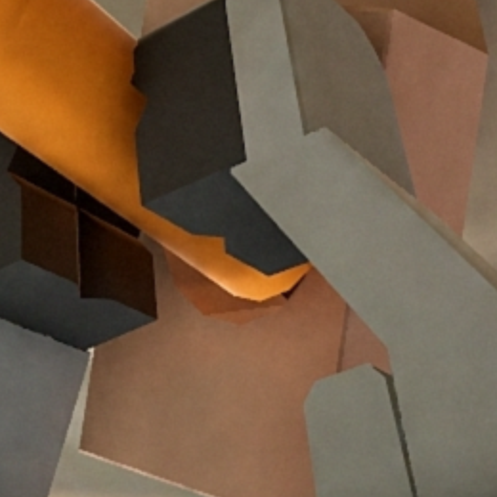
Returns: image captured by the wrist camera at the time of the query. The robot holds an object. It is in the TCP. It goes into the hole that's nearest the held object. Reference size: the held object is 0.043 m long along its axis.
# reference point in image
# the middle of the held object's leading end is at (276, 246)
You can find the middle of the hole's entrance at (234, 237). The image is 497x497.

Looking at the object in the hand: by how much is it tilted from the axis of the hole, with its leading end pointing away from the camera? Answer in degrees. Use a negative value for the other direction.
-9

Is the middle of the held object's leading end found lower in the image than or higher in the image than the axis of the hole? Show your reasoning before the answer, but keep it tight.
Leading end at (276, 246), hole at (234, 237)
Gap along the axis ≈ 2.5 mm
Pushed straight in, it lands at (287, 245)
Its miss has a component of 9.3 px down in the image
Scale that way ≈ 9.67 px/mm
Offset = 9.3 / 9.67 = 1.0 mm
Final answer: Lower

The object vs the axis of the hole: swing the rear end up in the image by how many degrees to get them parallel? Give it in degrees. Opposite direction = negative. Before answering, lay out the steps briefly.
Leading end at (276, 246)
30 mm back along its center line: (81, 92)
If it were straight, that would be at (101, 250)
The difference has a component of 163.4 px up in the image
At about 12.48 px/mm, that's 163.4 / 12.48 = 13.1 mm
Its rear end leans asin(13.1 / 30) = 26° that way, so its leading end points down in the image
Final answer: -26

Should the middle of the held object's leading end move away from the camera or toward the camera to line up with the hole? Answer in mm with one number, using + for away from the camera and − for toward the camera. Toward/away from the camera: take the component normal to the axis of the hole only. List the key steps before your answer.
Leading end at (276, 246), hole at (234, 237)
Gap along the axis ≈ 2.5 mm
Pushed straight in, it lands at (287, 245)
Its miss has a component of 53.0 px toward the camera
Scale that way ≈ 8.53 px/mm
Offset = 53.0 / 8.53 = 6.2 mm
Final answer: 6.2
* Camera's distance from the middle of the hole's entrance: 11.6 cm
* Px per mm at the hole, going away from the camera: 8.3
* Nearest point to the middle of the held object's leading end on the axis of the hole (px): (222, 237)
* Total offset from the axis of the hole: 6.3 mm
